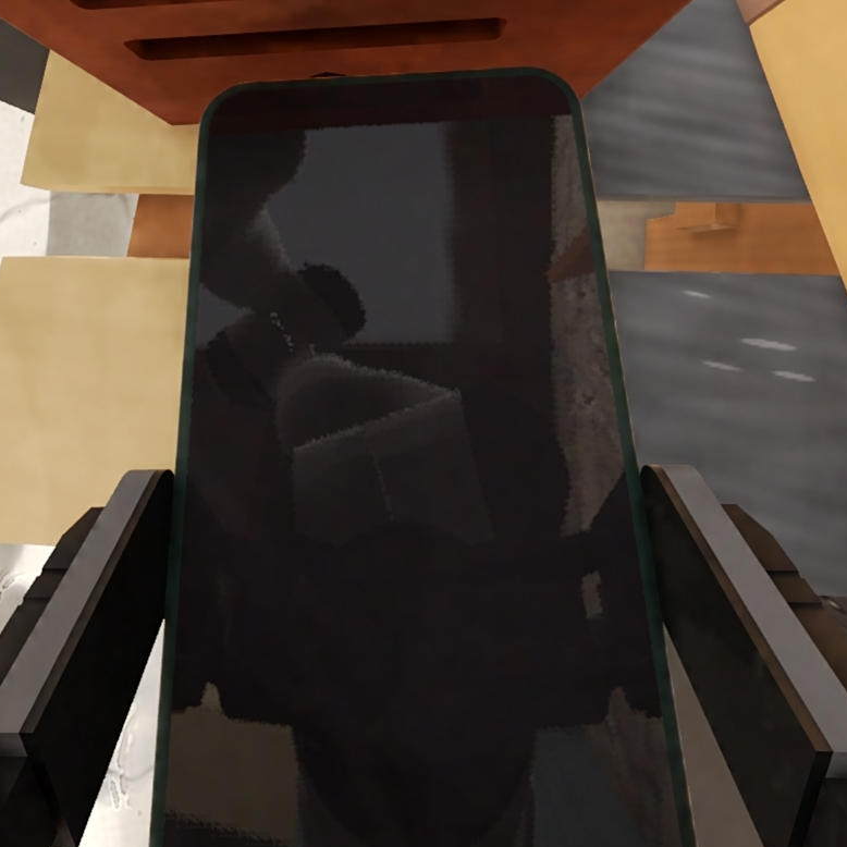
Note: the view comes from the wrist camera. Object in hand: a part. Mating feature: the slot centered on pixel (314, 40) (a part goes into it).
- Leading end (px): (386, 80)
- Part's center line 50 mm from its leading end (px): (395, 312)
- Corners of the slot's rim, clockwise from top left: (118, 40), (509, 16), (499, 39), (143, 61)
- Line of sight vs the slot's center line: 65.4 degrees
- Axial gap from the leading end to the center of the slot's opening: 9 mm
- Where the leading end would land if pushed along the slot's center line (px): (384, 43)

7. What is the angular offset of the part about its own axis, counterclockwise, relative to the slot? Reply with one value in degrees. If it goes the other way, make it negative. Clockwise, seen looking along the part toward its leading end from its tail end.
0.2

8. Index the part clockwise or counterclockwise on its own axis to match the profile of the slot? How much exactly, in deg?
Clockwise, 0.2 degrees

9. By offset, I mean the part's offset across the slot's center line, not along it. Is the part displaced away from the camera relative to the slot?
Yes

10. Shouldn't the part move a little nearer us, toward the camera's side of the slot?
Yes

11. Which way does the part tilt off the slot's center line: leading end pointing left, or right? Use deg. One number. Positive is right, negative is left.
0.9

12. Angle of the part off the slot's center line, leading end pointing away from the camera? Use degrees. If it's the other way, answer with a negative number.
7.3

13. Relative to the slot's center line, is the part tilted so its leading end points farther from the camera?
Yes
